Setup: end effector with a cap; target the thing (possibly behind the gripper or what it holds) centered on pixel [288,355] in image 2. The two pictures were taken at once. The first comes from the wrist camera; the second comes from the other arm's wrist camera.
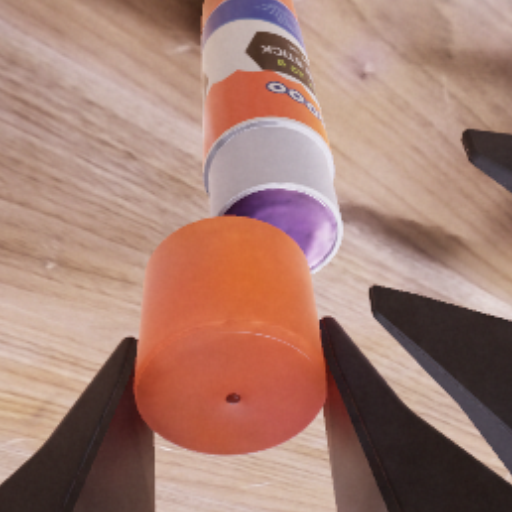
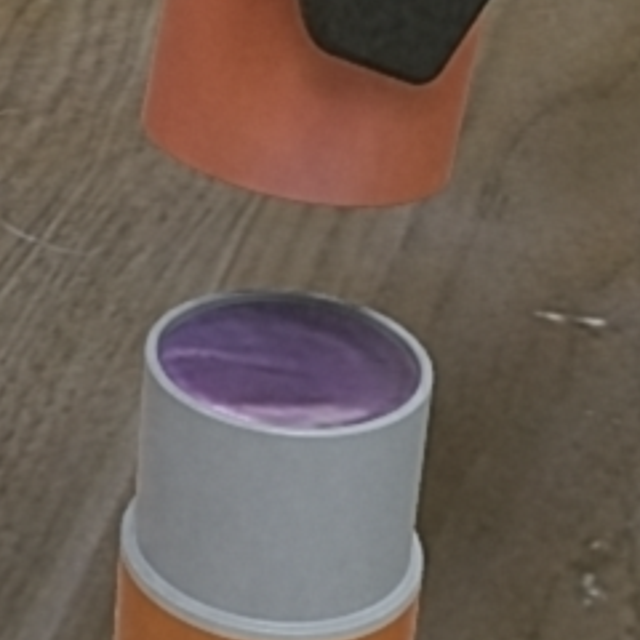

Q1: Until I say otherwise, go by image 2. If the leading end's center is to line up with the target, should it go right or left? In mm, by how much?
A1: 1.1 mm right

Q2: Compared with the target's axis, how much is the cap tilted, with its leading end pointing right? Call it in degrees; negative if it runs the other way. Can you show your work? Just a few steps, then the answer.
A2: Leading end at [294, 142]
10 mm back along its center line: [316, 35]
If it were straight, that would be at [304, 36]
The difference has a component of 11.4 px right
At about 11.81 px/mm, that's 11.4 / 11.81 = 1.0 mm
Its rear end leans asin(1.0 / 10) = 6° that way, so its leading end points left
Answer: -6

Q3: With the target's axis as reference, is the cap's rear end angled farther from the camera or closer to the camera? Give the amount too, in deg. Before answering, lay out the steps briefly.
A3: If it were straight, the cap would be seen about 66° from end-on
It's seen about 69° from end-on
Its rear end leans 69 - 66 = 3° farther from the camera, so its leading end points closer to the camera
Answer: 3 degrees farther

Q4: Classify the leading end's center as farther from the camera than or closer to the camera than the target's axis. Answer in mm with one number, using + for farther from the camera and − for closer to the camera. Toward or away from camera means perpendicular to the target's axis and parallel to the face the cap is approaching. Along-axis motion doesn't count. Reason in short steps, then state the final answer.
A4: Image 2: leading end at [294, 142], target at [288, 355]
Image 1: leading end at [228, 285], target at [277, 237]
Let g be the gap along the axis, d the offset away from image 2's camera, and s the offset to the right in image 2
s ≈ -1.1 mm
In image 2 it looks 18.4 mm out along the axis: 0.87 g + 0.5 d = 18.4
In image 1 it looks -8.8 mm across the axis (right is positive): -0.83 d + 0.56 s = -8.8
Solving: g = 15.5 mm, d = 9.9 mm
Answer: 9.9
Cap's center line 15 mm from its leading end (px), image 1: [231, 349]
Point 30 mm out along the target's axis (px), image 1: [293, 365]
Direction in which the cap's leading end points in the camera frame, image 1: [-0.10, -0.62, 0.78]
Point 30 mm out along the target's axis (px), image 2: [319, 29]
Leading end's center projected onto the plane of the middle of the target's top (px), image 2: [280, 299]
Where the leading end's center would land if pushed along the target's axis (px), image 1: [225, 224]
